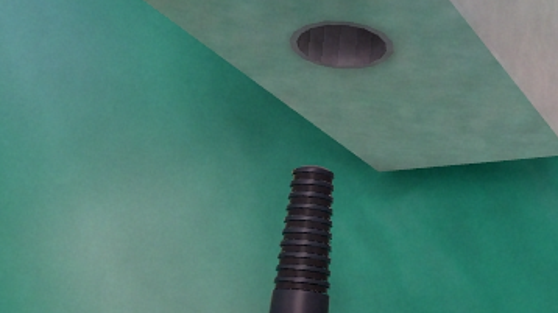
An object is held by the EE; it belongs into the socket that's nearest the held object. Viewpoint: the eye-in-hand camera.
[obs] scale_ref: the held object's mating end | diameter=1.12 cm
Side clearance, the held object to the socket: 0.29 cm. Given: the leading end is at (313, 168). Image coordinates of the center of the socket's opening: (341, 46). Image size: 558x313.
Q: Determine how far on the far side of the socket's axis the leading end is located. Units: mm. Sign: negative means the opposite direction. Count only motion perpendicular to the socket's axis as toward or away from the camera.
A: 12.5
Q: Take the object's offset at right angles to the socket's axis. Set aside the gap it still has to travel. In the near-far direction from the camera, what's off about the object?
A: It's too far from the camera.
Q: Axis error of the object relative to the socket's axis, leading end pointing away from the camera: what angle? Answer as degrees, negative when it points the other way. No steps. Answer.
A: -5
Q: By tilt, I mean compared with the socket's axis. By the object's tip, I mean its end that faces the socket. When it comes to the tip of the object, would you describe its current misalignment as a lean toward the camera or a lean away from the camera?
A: Toward
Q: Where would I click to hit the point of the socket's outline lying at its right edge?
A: (386, 50)
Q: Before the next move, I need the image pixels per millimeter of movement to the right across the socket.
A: 5.2
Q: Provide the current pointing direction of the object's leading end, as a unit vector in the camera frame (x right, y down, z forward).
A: [0.11, -0.98, 0.14]
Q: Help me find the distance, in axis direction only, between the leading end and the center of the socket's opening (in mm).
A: 21.0
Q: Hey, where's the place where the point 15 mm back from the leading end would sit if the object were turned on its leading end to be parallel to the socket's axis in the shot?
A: (306, 240)
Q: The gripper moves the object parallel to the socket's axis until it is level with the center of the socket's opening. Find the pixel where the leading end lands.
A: (324, 72)
